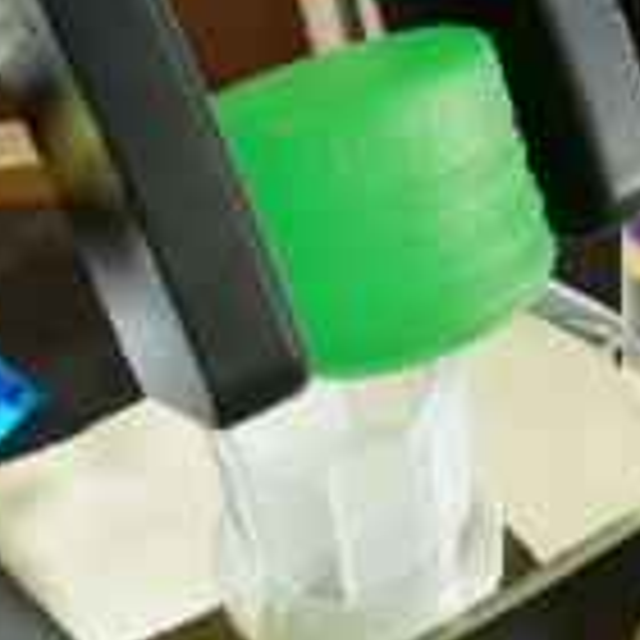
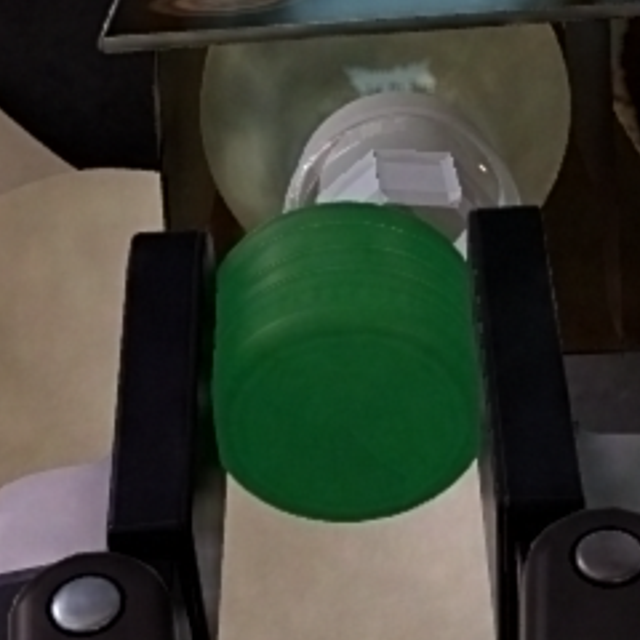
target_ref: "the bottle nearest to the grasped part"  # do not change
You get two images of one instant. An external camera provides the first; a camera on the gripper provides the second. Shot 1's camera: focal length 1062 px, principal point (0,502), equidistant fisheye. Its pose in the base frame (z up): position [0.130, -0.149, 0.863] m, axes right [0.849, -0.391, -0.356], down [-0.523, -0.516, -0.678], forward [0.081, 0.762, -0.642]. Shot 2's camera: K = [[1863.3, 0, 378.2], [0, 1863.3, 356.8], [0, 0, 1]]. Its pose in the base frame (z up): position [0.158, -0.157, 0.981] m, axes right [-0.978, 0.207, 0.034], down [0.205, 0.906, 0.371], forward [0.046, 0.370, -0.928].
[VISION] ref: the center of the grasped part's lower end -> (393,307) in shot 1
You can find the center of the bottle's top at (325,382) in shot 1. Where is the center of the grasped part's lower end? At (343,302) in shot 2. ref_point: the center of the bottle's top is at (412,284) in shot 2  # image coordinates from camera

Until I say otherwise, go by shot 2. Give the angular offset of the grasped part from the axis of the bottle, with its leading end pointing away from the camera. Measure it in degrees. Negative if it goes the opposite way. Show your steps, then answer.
Leading end at (343,302)
10 mm back along its center line: (346,369)
If it were straight, that would be at (345,340)
The difference has a component of 30.4 px away from the camera
At about 10.36 px/mm, that's 30.4 / 10.36 = 2.9 mm
Its rear end leans asin(2.9 / 10) = 17° that way, so its leading end points toward the camera
Final answer: -17
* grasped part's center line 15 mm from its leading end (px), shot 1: (328,114)
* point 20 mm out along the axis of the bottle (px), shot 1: (268,144)
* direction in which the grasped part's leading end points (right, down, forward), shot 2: [-0.04, -0.63, 0.78]
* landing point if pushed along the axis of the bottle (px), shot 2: (342,289)
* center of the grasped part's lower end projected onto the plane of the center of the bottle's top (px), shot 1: (399,345)
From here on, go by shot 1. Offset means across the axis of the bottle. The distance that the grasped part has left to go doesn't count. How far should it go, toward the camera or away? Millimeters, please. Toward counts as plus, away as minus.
+2.8 mm
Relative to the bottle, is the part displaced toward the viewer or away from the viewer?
Away from the viewer
